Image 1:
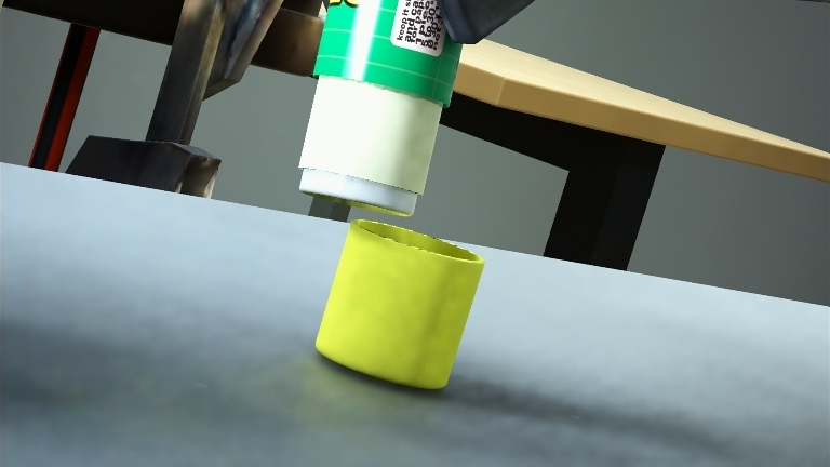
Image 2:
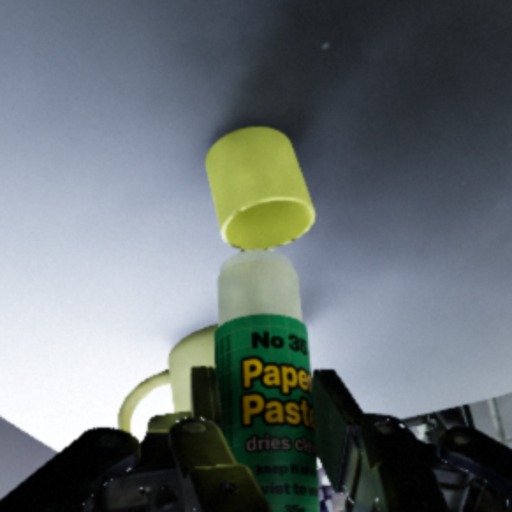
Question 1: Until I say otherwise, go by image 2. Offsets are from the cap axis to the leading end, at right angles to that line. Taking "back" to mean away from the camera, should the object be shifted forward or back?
forward
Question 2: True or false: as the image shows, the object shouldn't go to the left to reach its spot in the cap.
True
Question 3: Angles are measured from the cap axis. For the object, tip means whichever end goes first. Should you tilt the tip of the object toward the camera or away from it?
toward
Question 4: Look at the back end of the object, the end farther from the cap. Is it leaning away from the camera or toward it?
Toward it
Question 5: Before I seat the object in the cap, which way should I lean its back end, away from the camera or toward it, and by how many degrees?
Away from the camera, by 5 degrees.
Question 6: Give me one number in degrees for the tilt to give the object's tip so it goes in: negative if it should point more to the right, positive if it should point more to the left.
+8°
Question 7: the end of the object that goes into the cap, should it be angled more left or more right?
left
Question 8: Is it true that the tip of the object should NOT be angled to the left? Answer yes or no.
no
